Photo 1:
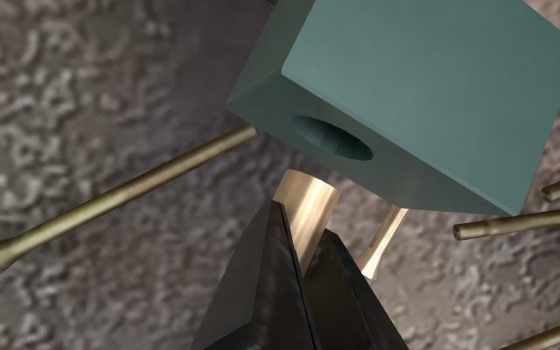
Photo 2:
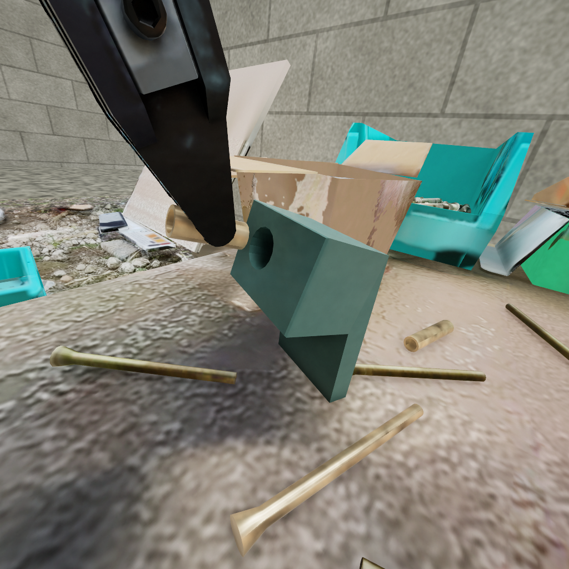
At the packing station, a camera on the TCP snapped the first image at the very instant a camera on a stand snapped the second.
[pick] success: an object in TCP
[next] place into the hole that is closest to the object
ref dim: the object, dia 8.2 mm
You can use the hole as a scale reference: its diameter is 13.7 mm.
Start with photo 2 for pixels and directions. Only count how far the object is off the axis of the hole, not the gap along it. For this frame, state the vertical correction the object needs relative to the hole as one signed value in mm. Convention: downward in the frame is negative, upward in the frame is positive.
-2.5 mm
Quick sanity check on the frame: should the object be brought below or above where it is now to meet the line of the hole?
Below
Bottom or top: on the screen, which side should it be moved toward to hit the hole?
bottom
